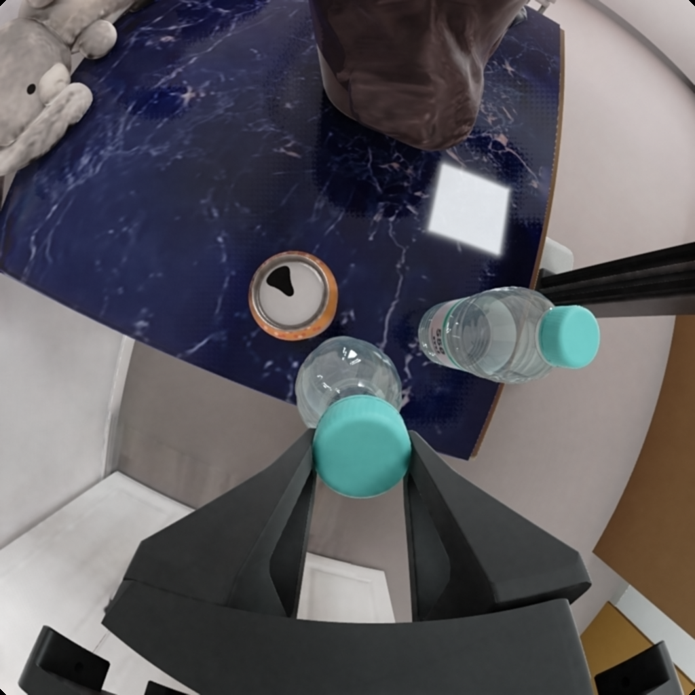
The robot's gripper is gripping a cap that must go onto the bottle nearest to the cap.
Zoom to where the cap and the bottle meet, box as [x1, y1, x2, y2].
[290, 340, 450, 500]
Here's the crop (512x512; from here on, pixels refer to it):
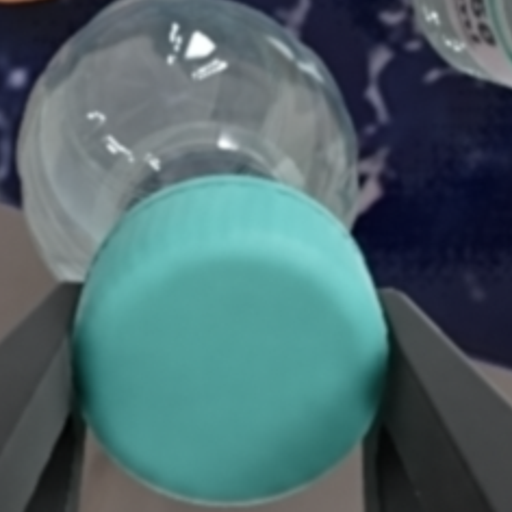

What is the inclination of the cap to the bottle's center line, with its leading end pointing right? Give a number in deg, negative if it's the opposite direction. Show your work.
Leading end at [227, 313]
10 mm back along its center line: [229, 351]
If it were straight, that would be at [235, 344]
The difference has a component of 6.5 px left
At about 10.08 px/mm, that's 6.5 / 10.08 = 0.6 mm
Its tail end leans asin(0.6 / 10) = 3° that way, so its leading end points right
Answer: 3

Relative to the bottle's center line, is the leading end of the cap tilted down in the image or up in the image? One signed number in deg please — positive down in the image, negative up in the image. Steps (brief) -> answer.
Leading end at [227, 313]
10 mm back along its center line: [229, 351]
If it were straight, that would be at [235, 344]
The difference has a component of 6.8 px down in the image
At about 9.37 px/mm, that's 6.8 / 9.37 = 0.7 mm
Its tail end leans asin(0.7 / 10) = 4° that way, so its leading end points up in the image
Answer: -4

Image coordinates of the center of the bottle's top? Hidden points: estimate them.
[204, 234]

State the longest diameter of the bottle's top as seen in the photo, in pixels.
228 px

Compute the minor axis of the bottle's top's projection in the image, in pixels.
217 px

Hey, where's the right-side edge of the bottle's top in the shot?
[317, 231]

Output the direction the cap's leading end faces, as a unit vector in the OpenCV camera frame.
[0.02, -0.12, 0.99]

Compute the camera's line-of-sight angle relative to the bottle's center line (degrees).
14°

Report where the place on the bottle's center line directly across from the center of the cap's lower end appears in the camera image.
[225, 313]

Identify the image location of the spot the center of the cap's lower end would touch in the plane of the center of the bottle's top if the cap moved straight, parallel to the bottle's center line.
[206, 234]
